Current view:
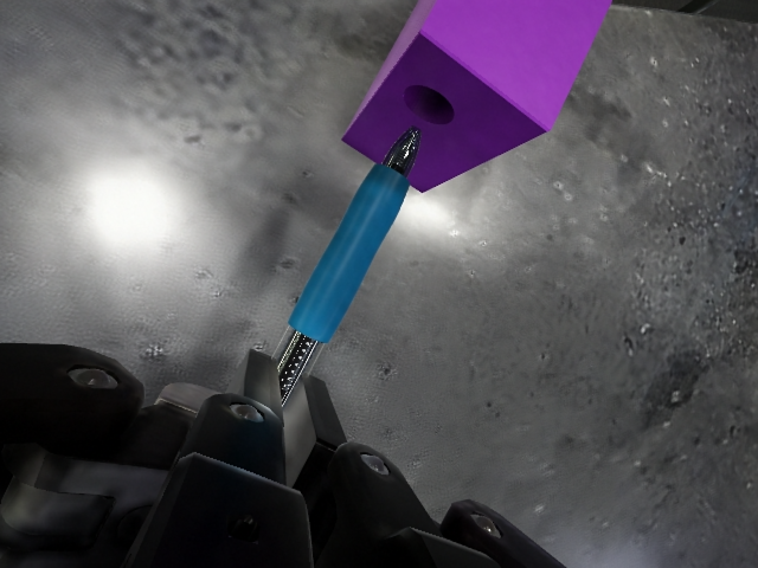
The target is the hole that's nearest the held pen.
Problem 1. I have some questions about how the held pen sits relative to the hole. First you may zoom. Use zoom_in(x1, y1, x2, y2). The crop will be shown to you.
zoom_in(310, 30, 560, 280)
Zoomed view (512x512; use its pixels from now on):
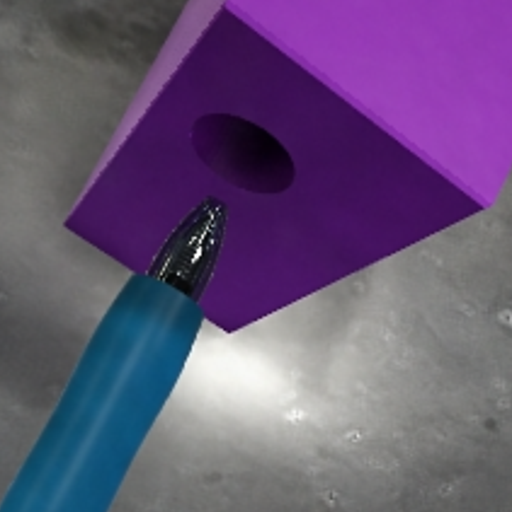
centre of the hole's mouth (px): (242, 155)
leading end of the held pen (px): (217, 203)
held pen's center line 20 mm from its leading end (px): (136, 356)
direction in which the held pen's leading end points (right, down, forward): [0.46, -0.89, 0.02]
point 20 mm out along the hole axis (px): (166, 297)
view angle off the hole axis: 59°
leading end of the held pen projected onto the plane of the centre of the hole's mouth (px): (246, 149)
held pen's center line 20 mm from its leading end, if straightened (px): (139, 351)

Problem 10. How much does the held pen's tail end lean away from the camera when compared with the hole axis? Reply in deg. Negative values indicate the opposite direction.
7

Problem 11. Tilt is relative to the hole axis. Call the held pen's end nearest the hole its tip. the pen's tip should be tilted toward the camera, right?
no

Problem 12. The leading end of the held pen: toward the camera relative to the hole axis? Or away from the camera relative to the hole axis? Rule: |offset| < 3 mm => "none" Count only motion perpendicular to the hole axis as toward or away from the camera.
none
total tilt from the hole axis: 7°
